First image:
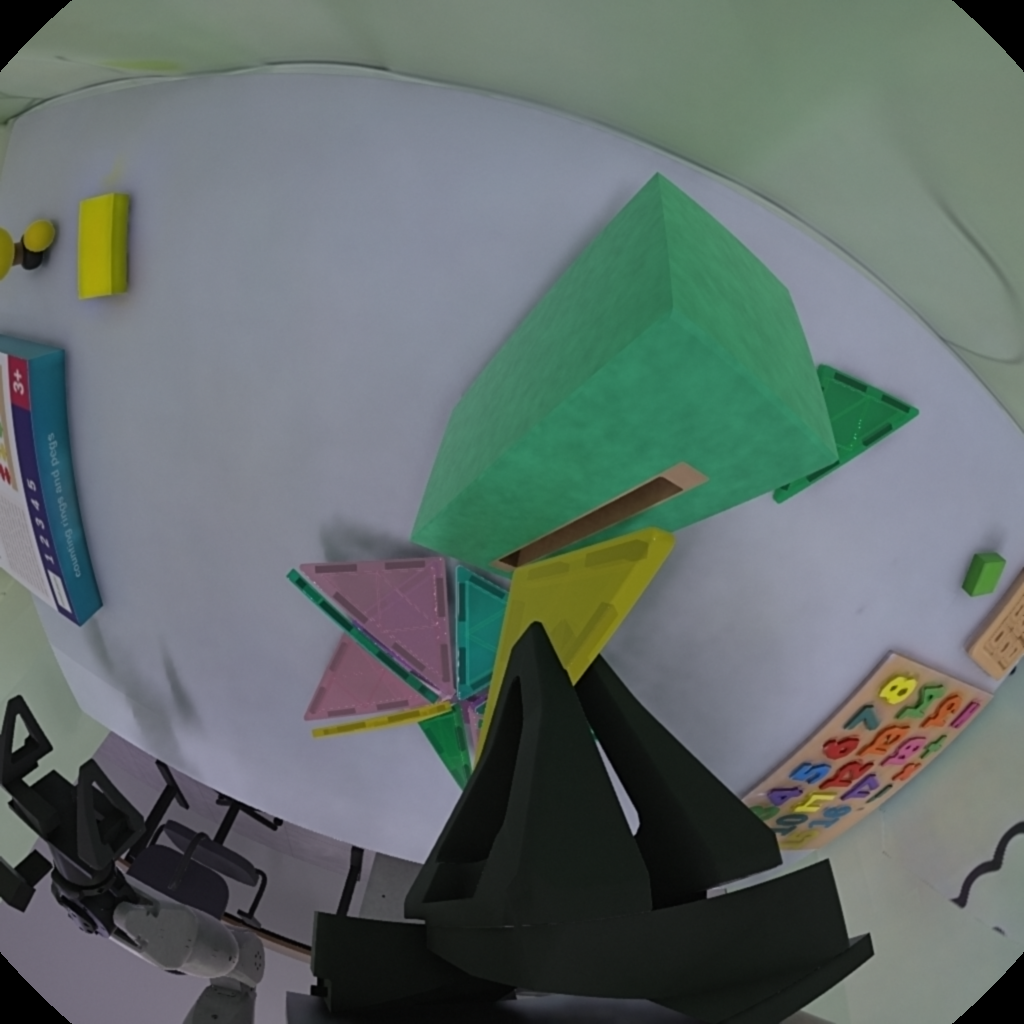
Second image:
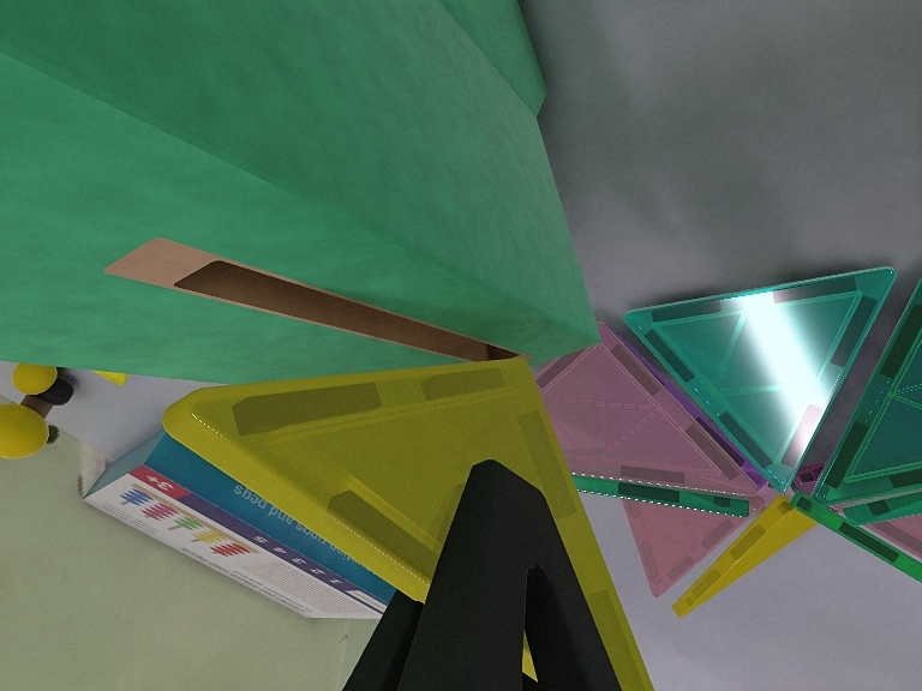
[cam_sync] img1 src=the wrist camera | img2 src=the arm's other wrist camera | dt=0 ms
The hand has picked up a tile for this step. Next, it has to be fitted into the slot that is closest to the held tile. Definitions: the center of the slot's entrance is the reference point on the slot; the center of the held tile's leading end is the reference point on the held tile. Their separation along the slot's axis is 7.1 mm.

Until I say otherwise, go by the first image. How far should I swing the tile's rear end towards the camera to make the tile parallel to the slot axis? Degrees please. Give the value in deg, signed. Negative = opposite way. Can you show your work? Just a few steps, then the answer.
Leading end at (575, 555)
20 mm back along its center line: (562, 632)
If it were straight, that would be at (563, 630)
The difference has a component of 3.0 px away from the camera
At about 0.96 px/mm, that's 3.0 / 0.96 = 3.1 mm
Its rear end leans asin(3.1 / 20) = 9° that way, so its leading end points towards the camera
=> 9

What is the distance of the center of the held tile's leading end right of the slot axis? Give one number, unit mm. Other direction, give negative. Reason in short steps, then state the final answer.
Leading end at (575, 555), slot at (572, 532)
Gap along the axis ≈ 7.1 mm
Pushed straight in, it lands at (579, 530)
Its miss has a component of 6.9 px right
Scale that way ≈ 3.79 px/mm
Offset = 6.9 / 3.79 = 1.8 mm
=> 1.8

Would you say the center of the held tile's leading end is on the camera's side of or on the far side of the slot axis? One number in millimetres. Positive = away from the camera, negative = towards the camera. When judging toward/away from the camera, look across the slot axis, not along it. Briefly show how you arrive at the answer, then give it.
The first image: leading end at (575, 555), slot at (572, 532)
The second image: leading end at (402, 373), slot at (402, 331)
Let g be the gap along the axis, d the offset away from the first image's camera, and s the offset to the right in the first image
s ≈ 1.8 mm
In the first image it looks 5.4 mm out along the axis: 0.9 g + 0.43 d = 5.4
In the second image it looks -1.2 mm across the axis (right is positive): 0.9 d + 0.43 s = -1.2
Solving: g = 7.0 mm, d = -2.2 mm
=> -2.2

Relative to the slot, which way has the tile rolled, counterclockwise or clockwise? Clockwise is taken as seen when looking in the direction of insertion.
counterclockwise

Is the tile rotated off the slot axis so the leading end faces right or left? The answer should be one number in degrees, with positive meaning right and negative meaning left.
1
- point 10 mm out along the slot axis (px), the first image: (566, 567)
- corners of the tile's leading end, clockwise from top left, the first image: (514, 568), (654, 524), (676, 532), (529, 572)
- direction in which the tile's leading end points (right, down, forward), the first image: [0.20, -0.93, 0.31]
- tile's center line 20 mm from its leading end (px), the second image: (448, 507)
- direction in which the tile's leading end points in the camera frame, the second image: [-0.34, -0.92, 0.18]
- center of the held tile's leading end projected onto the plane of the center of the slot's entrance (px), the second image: (393, 327)
